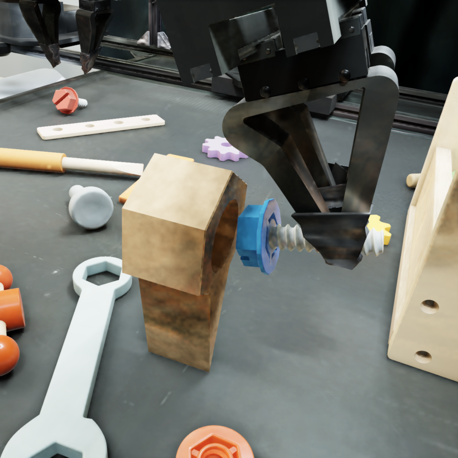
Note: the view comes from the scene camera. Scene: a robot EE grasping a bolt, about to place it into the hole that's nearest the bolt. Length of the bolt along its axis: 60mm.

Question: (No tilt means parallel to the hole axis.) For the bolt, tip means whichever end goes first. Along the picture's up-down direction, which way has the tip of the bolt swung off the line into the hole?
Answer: Downward

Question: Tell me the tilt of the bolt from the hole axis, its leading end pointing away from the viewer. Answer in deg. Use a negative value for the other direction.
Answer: 6.9

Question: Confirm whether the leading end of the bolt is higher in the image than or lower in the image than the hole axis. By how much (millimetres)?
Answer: Higher, 3 mm

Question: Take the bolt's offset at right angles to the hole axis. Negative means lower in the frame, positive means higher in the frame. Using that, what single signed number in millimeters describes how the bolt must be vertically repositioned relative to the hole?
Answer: -3 mm

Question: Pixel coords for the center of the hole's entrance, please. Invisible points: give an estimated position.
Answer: (225, 235)

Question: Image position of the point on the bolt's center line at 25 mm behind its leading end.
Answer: (298, 238)

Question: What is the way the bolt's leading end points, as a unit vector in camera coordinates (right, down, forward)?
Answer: [-0.93, -0.05, 0.35]

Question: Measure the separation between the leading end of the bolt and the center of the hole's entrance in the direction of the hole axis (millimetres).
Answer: 9 mm

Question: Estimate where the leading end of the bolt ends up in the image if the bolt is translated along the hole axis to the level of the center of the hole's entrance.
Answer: (226, 230)

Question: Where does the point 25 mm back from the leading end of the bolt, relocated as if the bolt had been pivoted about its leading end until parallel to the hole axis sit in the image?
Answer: (297, 249)
